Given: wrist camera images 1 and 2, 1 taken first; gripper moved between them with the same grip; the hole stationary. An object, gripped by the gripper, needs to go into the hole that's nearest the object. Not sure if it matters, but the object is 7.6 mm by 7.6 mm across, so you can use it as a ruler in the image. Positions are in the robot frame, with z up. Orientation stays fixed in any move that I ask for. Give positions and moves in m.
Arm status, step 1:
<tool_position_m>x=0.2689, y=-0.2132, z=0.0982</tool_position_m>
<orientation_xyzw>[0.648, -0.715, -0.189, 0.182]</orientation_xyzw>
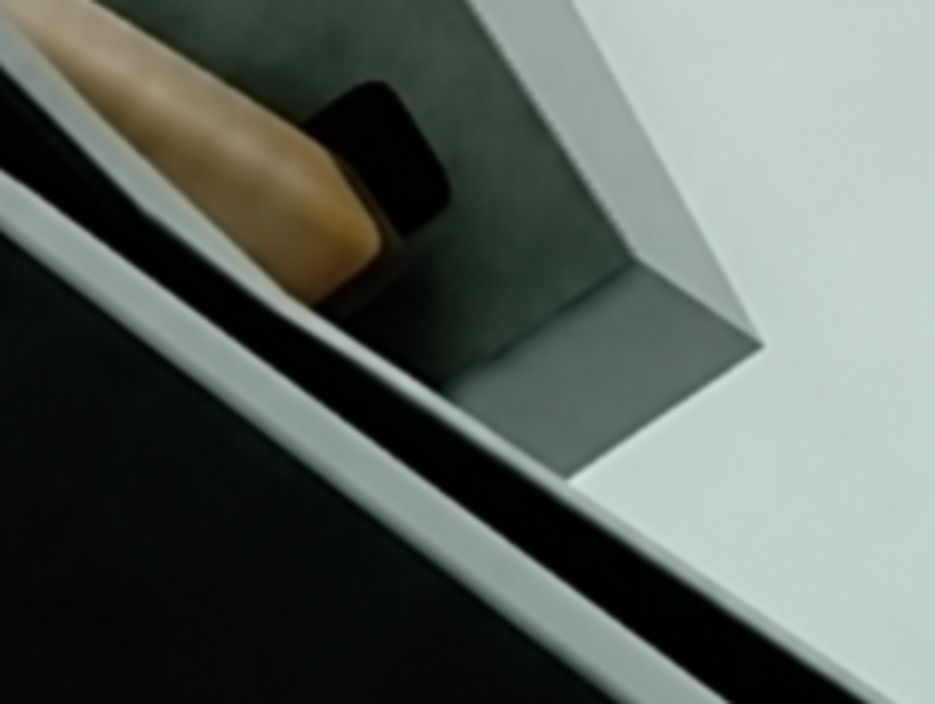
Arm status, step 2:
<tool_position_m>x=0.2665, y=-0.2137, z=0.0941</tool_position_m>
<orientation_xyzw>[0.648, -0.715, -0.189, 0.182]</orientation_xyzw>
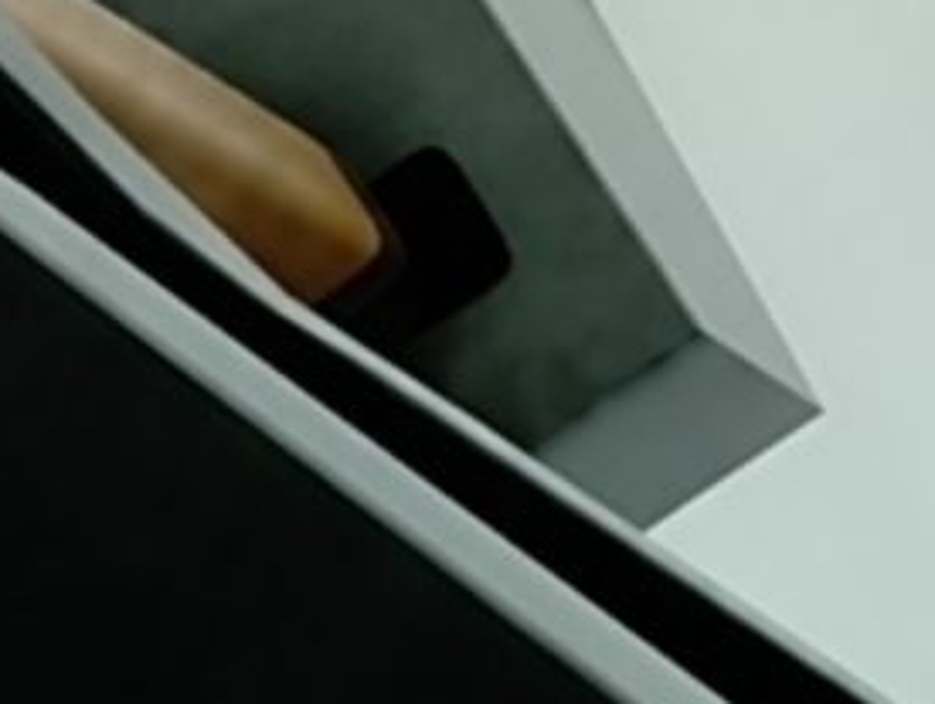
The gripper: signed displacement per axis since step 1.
x=-0.0024, y=-0.0005, z=-0.0041

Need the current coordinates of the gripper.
x=0.2665, y=-0.2137, z=0.0941

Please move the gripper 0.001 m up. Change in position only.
x=0.0000, y=0.0000, z=0.0010
